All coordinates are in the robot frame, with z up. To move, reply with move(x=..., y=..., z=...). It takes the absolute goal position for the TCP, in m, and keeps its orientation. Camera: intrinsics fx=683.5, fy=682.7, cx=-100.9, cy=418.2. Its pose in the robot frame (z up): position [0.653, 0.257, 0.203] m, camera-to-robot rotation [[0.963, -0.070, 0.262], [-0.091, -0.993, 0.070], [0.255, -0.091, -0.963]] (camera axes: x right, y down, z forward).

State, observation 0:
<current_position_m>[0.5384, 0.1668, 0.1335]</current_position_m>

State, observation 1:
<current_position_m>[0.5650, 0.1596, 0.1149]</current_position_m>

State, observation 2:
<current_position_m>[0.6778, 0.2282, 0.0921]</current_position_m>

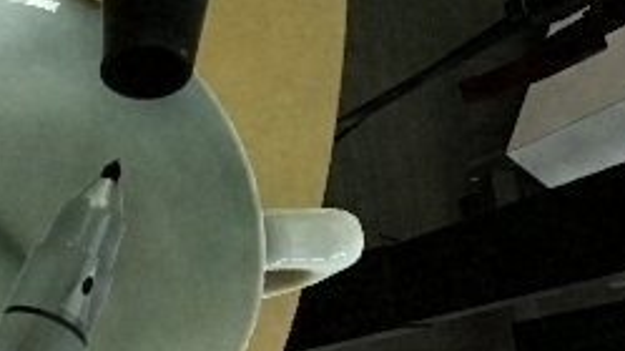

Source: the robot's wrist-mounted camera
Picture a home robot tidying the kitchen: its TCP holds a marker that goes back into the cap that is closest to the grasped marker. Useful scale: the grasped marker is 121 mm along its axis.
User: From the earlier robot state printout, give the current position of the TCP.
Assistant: [0.6778, 0.2282, 0.0921]

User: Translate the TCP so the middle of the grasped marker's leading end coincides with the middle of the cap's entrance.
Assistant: move(x=0.6839, y=0.2433, z=0.0943)

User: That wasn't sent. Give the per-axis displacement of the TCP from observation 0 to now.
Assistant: [0.1394, 0.0614, -0.0414]
